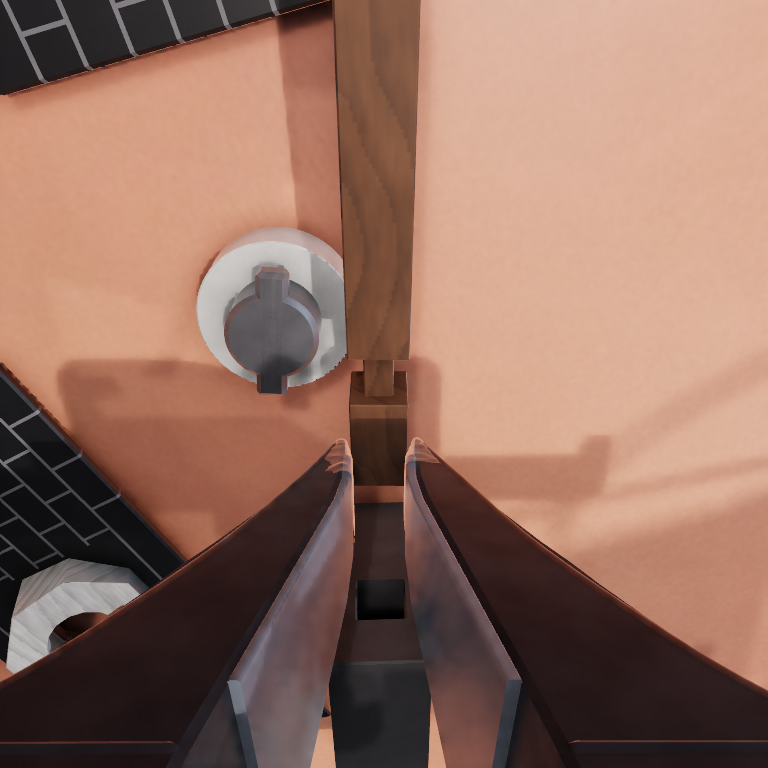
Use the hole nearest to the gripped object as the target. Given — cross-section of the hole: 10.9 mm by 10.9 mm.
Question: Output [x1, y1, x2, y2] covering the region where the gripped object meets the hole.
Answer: [210, 310, 610, 710]
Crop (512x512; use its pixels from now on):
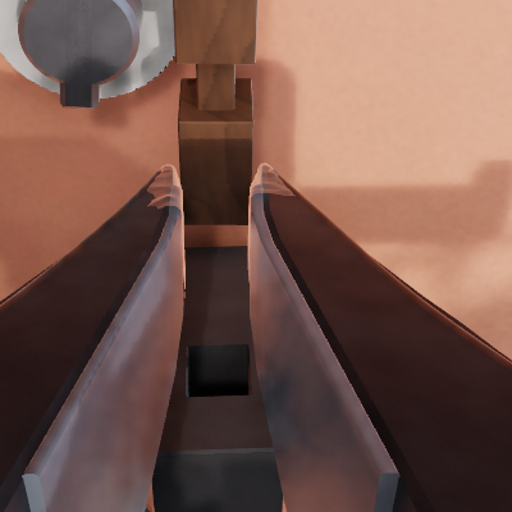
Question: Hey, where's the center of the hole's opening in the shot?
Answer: (218, 369)
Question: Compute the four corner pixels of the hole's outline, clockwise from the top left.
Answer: (186, 346), (248, 344), (252, 395), (185, 397)
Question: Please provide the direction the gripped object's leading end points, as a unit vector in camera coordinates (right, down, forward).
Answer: [0.00, 0.79, 0.61]
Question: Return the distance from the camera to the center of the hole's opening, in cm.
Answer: 14.7 cm
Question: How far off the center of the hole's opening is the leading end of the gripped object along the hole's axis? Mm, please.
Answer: 34.3 mm
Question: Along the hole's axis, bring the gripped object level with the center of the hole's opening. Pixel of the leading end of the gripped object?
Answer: (219, 362)
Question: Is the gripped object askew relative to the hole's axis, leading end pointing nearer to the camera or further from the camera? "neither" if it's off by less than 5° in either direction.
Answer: Further
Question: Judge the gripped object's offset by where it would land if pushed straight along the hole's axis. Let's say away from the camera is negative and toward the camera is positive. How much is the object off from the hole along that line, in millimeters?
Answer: -1.6 mm
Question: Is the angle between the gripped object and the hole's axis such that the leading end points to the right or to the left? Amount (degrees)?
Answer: Left, 1°
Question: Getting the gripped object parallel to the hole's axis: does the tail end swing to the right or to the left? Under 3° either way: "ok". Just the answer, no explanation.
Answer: ok
